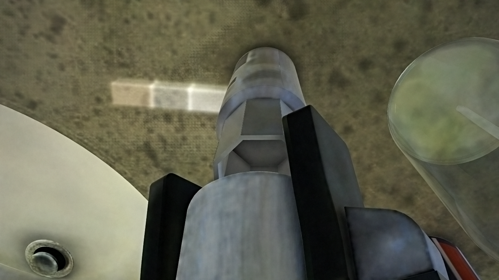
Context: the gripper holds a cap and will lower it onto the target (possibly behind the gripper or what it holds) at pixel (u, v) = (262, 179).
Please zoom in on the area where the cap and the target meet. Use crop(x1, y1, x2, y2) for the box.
crop(140, 40, 380, 280)
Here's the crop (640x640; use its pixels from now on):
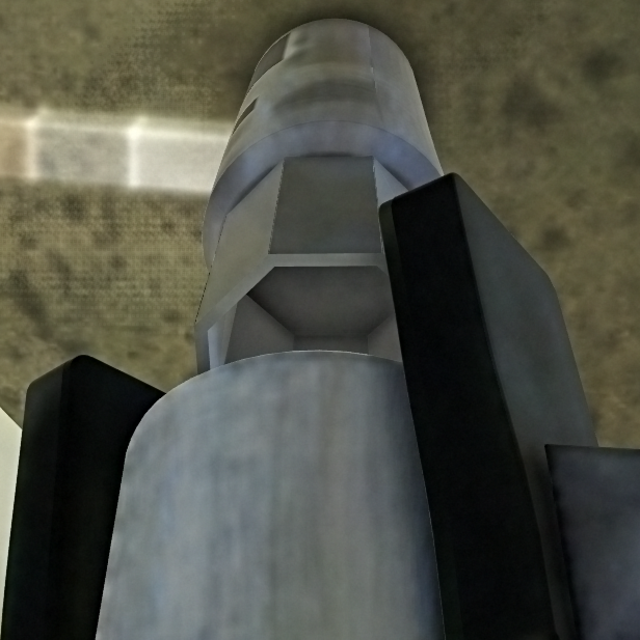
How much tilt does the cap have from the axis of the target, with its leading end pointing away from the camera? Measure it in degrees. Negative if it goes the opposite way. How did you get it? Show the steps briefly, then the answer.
Leading end at (320, 460)
10 mm back along its center line: (316, 558)
If it were straight, that would be at (317, 530)
The difference has a component of 33.1 px away from the camera
At about 9.45 px/mm, that's 33.1 / 9.45 = 3.5 mm
Its rear end leans asin(3.5 / 10) = 20° that way, so its leading end points toward the camera
Final answer: -20
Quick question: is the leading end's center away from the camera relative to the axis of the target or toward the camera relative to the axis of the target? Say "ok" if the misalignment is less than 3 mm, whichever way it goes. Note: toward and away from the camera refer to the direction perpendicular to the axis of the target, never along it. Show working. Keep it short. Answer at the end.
Leading end at (320, 460), target at (327, 373)
Gap along the axis ≈ 15.8 mm
Pushed straight on, it lands at (322, 374)
Its miss has a component of 1.3 px away from the camera
Scale that way ≈ 8.1 px/mm
Offset = 1.3 / 8.1 = 0.2 mm
Final answer: ok
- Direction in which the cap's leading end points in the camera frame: [0.05, -0.70, 0.71]
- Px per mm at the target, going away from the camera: 8.1
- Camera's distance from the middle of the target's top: 10.6 cm
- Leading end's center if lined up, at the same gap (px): (325, 459)
